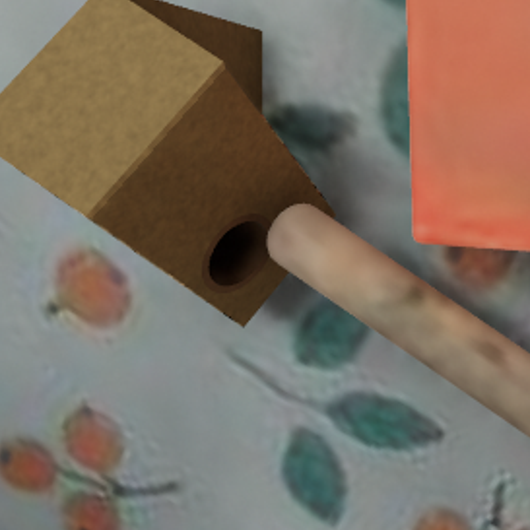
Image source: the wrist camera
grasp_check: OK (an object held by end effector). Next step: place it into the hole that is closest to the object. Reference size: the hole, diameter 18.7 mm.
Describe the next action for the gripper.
Shift the object 11.9 mm toward the bottom of the picture and 2.7 mm away from the viewer. Then guide it straight in.
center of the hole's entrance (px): [239, 254]
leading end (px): [282, 225]
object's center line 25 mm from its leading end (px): [363, 280]
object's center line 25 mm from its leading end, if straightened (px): [362, 279]
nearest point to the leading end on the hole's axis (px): [259, 268]
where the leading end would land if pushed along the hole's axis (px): [261, 211]
